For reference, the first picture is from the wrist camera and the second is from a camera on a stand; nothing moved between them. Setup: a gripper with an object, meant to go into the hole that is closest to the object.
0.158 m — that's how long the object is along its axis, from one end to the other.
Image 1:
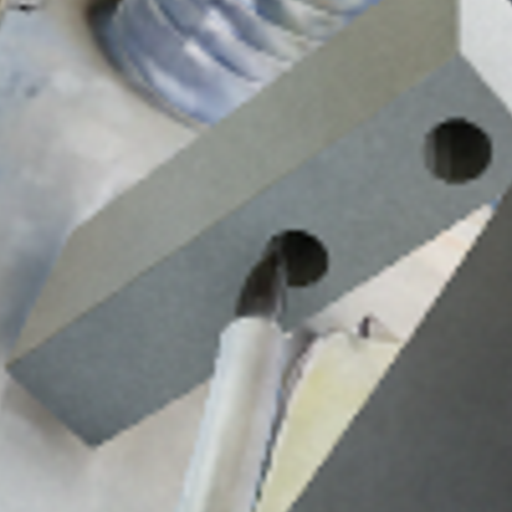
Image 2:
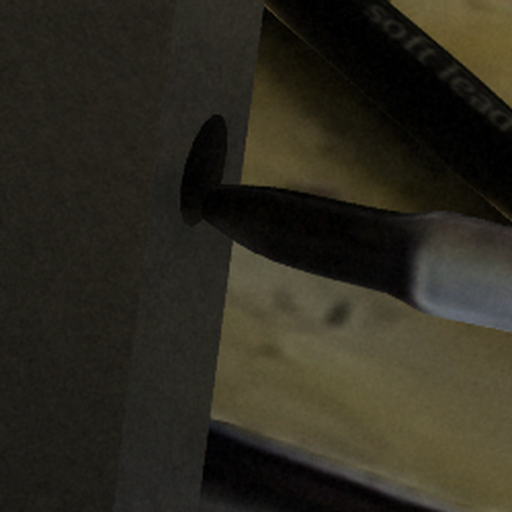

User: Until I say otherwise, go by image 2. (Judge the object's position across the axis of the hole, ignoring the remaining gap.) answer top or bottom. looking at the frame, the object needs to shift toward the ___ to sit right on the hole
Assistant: top
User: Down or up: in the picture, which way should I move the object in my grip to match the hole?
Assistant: up
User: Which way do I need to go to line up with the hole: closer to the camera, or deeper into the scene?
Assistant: Deeper into the scene.
